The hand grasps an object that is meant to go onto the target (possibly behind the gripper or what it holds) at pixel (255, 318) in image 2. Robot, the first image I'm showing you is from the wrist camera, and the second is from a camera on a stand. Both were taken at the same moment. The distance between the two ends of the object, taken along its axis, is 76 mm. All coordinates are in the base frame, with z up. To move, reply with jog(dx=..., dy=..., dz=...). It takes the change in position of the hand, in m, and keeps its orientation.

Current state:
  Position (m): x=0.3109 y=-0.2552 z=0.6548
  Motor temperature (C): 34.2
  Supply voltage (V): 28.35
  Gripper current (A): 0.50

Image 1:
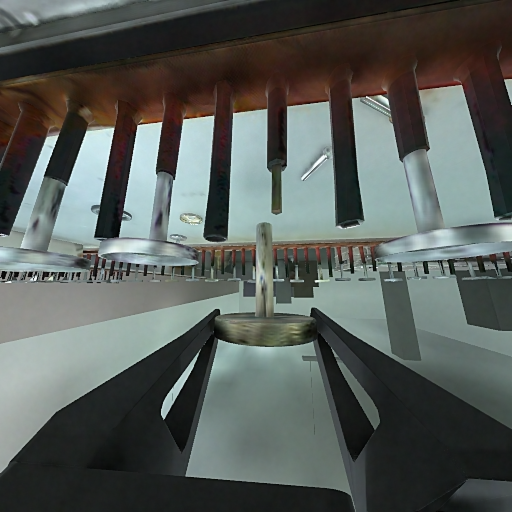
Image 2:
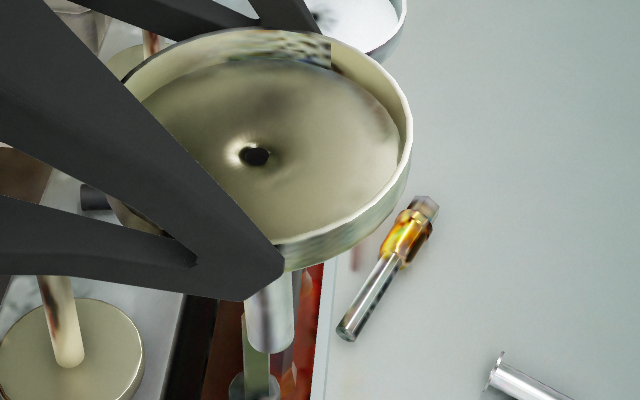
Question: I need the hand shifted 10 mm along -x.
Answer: jog(dx=-0.0100, dy=0.0000, dz=0.0000)
